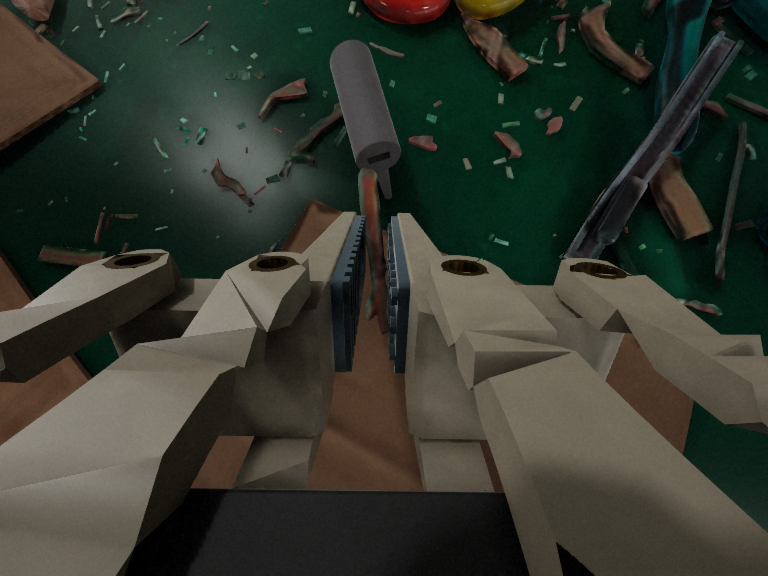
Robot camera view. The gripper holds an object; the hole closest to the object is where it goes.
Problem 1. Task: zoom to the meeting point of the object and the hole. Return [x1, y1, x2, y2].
[290, 100, 460, 270]
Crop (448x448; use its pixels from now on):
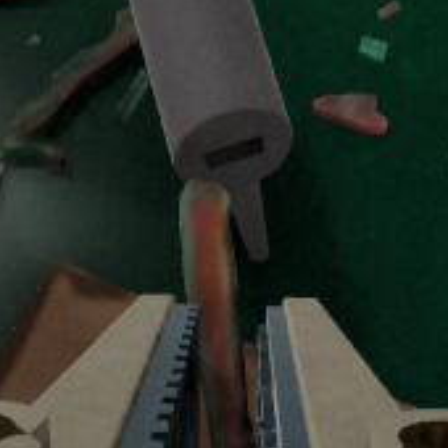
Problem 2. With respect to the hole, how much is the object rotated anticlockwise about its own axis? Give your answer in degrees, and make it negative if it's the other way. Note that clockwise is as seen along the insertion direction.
1
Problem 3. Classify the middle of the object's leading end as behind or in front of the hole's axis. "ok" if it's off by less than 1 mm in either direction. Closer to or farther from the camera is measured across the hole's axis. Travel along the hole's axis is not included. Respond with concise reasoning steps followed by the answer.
Leading end at (200, 180), hole at (233, 153)
Gap along the axis ≈ 8.3 mm
Pushed straight in, it lands at (186, 127)
Its miss has a component of 38.5 px toward the viewer
Scale that way ≈ 4.68 px/mm
Offset = 38.5 / 4.68 = 8.2 mm
So: In front
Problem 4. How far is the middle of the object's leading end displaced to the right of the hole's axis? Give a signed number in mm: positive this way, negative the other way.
-5.4
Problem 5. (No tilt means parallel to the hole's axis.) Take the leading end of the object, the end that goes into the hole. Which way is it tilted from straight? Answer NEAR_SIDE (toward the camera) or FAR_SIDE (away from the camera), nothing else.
NEAR_SIDE
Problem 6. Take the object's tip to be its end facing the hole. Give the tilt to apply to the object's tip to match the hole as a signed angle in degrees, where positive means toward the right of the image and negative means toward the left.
-9°
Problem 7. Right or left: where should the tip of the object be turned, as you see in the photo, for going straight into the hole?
left
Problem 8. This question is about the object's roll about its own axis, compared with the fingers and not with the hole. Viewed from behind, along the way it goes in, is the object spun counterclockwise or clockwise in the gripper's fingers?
counterclockwise
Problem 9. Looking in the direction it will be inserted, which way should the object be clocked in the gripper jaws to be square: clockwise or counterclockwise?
Clockwise
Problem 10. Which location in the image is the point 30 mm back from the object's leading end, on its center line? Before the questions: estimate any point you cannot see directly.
(224, 403)
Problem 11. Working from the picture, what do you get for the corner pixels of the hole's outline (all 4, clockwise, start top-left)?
(201, 154), (261, 135), (264, 152), (207, 170)
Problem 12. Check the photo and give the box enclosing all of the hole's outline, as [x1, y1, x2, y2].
[201, 135, 264, 170]
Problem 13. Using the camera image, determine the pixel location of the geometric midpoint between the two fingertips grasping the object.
(227, 384)
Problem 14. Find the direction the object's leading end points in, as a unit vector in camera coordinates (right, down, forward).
[-0.11, -0.99, 0.05]
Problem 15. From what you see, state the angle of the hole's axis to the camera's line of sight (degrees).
54 degrees
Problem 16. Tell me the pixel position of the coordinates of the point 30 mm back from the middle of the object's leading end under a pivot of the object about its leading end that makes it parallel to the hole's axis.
(256, 385)
